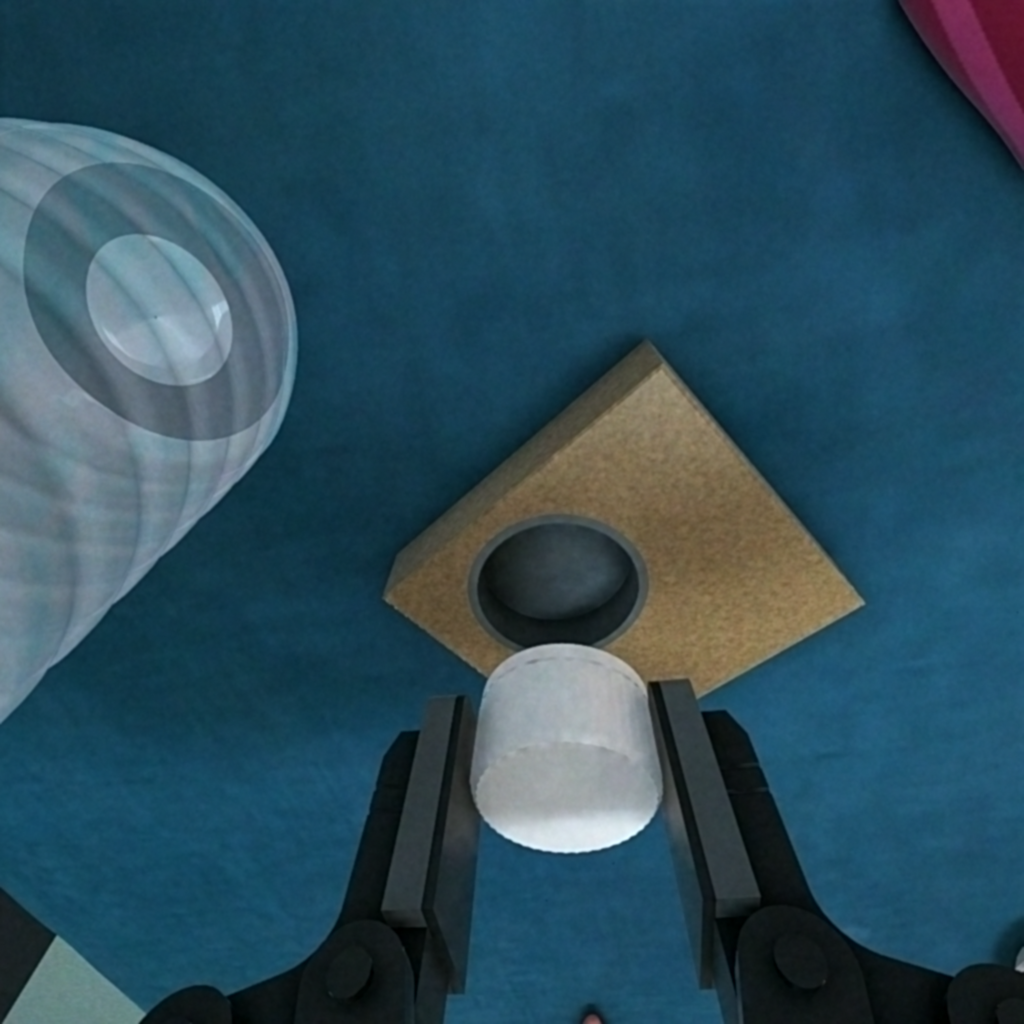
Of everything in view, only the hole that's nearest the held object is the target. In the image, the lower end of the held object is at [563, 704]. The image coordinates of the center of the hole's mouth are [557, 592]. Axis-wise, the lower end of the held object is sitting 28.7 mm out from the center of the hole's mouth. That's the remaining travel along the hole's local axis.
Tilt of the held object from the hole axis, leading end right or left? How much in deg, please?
right, 1°
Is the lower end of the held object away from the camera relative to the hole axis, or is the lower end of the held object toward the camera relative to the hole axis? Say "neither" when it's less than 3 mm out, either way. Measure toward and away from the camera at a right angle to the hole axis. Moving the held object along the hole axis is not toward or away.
away
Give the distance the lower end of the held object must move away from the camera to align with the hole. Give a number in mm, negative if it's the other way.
-5.1
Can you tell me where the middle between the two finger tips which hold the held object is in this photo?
[563, 751]
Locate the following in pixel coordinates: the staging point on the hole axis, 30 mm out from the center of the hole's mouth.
[563, 691]
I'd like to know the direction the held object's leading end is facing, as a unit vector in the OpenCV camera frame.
[0.04, -0.51, 0.86]
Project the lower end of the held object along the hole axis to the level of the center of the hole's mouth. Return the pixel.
[557, 609]
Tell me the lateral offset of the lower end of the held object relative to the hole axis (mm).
5.1 mm
